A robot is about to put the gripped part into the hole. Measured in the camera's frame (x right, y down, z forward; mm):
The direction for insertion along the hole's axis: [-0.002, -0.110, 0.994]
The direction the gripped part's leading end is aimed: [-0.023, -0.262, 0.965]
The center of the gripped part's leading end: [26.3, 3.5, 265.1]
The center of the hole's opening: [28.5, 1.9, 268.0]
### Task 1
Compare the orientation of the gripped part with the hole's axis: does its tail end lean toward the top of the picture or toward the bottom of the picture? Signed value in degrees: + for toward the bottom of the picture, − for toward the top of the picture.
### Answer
9

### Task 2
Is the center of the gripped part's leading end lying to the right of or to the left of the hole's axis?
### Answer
Left

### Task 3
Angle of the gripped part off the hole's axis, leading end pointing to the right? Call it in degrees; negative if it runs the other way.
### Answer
-1

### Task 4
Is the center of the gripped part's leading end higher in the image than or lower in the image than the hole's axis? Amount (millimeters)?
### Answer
1.3 mm lower
